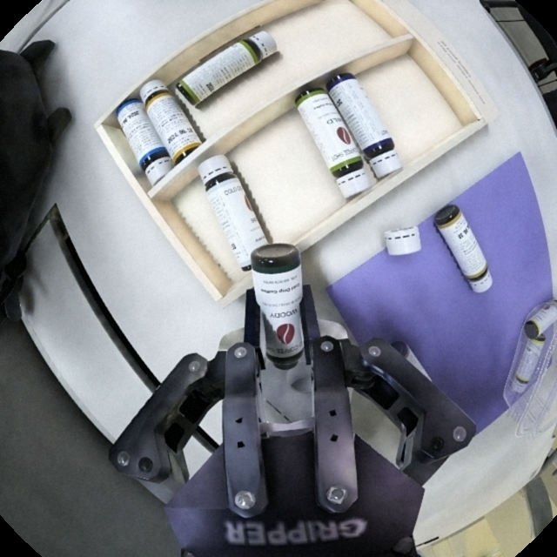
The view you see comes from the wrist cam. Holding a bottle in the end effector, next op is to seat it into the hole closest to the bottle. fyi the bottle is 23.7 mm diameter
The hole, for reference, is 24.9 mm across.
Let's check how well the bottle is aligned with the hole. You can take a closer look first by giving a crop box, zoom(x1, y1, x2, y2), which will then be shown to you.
zoom(200, 190, 410, 400)
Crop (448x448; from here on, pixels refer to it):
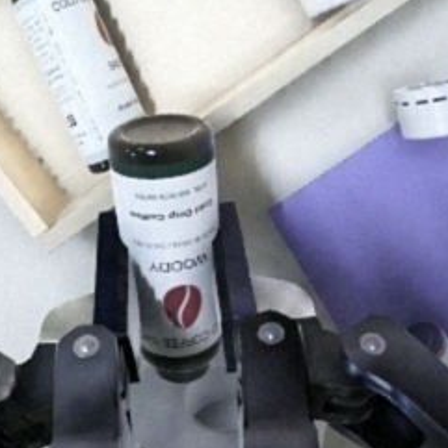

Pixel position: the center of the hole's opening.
(225, 396)

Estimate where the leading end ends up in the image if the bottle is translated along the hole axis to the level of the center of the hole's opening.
(186, 391)

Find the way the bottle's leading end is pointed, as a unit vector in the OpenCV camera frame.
[0.09, 0.90, 0.43]

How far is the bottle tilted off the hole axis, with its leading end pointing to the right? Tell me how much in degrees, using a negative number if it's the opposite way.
-1

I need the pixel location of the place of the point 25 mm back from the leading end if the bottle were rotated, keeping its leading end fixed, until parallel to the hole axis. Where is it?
(174, 297)

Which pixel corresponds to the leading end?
(182, 363)

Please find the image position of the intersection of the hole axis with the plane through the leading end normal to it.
(224, 367)

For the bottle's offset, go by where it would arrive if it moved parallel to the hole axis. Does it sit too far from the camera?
Yes.

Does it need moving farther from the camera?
No.

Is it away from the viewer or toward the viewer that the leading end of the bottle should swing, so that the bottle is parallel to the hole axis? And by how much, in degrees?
3° away

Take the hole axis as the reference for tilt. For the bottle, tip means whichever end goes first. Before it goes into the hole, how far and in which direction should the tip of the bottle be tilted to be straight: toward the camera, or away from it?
3° away from the camera
